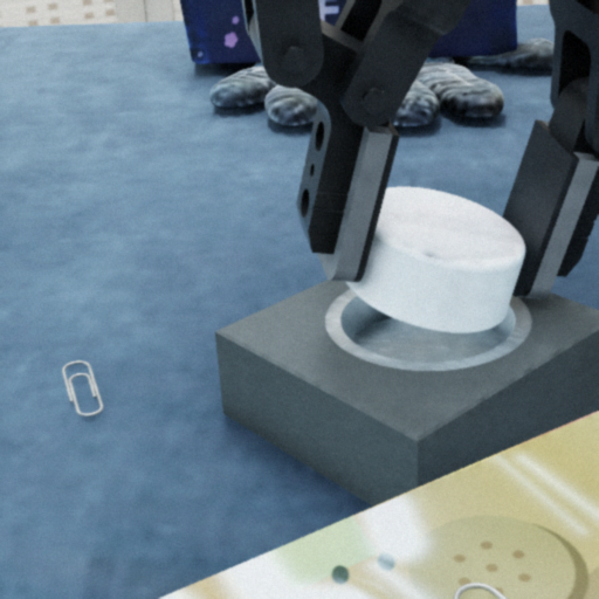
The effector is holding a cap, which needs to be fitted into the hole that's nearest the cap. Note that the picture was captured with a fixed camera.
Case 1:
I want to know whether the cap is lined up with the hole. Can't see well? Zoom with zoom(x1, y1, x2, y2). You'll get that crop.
zoom(260, 110, 570, 420)
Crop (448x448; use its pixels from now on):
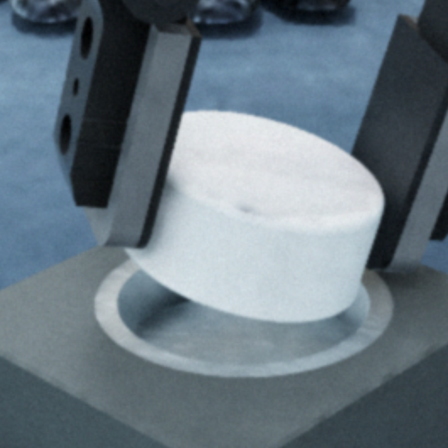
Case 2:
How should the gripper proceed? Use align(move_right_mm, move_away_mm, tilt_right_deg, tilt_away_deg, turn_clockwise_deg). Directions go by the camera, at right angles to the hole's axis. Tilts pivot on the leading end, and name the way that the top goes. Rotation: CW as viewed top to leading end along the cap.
align(0.8, -1.6, -15, 0, 0)
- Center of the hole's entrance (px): (242,299)
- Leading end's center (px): (237,255)
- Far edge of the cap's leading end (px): (237,202)
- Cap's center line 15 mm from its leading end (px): (262,175)
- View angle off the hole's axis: 61°
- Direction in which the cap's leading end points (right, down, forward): [-0.21, 0.85, 0.48]
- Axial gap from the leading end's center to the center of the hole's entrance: 7.3 mm
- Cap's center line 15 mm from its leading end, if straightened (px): (237,172)
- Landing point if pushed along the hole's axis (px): (237,295)
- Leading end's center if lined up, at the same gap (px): (242,260)
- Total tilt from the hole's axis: 15°
